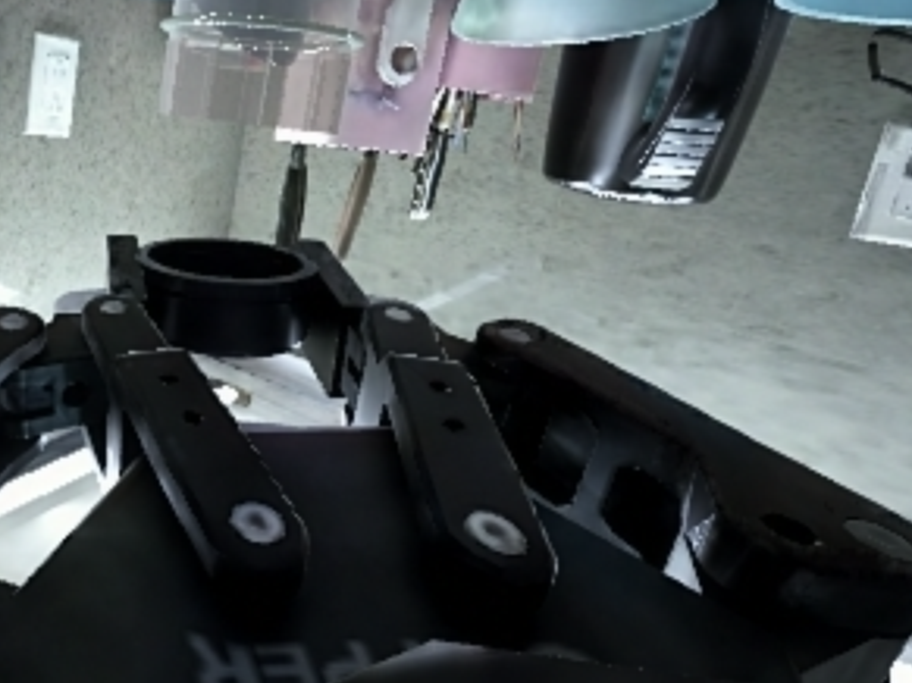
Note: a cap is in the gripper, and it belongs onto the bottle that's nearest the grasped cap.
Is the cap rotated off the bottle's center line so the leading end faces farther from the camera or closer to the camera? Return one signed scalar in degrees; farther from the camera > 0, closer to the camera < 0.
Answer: -2

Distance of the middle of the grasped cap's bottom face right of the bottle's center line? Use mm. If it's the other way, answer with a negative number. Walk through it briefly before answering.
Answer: Leading end at [224, 256], bottle at [246, 123]
Gap along the axis ≈ 30.8 mm
Pushed straight on, it lands at [245, 122]
Its miss has a component of 1.8 px left
Scale that way ≈ 4.84 px/mm
Offset = 1.8 / 4.84 = 0.4 mm
Answer: -0.4

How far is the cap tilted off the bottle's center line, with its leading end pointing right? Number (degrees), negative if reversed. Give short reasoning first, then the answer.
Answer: Leading end at [224, 256]
10 mm back along its center line: [221, 298]
If it were straight, that would be at [217, 298]
The difference has a component of 3.8 px right
At about 4.38 px/mm, that's 3.8 / 4.38 = 0.9 mm
Its rear end leans asin(0.9 / 10) = 5° that way, so its leading end points left
Answer: -5
